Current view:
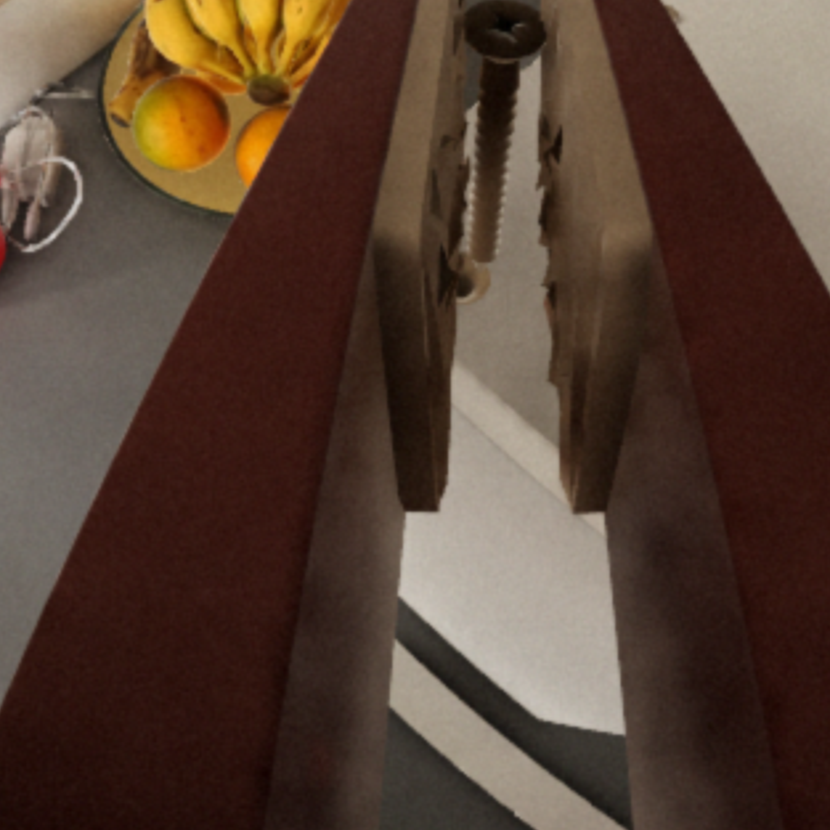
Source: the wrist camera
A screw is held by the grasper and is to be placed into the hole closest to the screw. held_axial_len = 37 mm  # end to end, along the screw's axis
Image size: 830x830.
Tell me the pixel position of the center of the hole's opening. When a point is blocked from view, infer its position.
(460, 278)
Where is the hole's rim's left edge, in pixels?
(434, 275)
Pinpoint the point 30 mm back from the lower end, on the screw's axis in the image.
(499, 83)
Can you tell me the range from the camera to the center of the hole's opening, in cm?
10.6 cm
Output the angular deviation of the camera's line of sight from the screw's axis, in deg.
33 deg
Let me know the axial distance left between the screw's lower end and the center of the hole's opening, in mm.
9.9 mm
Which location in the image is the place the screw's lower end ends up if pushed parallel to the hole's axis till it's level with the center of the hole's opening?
(475, 312)
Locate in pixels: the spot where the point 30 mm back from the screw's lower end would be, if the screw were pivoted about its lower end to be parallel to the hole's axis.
(501, 102)
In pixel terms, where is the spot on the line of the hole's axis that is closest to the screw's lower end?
(463, 237)
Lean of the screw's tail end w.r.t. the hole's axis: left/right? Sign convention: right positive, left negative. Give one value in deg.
-1
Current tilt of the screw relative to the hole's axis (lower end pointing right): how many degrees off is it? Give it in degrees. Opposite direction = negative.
+1
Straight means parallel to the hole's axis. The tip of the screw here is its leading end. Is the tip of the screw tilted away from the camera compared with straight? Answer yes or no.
no
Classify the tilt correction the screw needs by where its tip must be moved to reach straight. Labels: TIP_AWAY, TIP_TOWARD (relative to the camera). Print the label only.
TIP_AWAY
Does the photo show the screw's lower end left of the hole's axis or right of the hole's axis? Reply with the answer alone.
Right
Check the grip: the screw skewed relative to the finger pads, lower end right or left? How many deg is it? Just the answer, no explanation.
Left, 4 deg
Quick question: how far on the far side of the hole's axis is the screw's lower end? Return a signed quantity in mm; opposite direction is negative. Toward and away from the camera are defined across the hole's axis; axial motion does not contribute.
-4.7
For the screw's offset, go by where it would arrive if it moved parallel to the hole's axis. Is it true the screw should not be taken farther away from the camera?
No
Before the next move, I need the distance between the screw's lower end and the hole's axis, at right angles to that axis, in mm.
5.2 mm
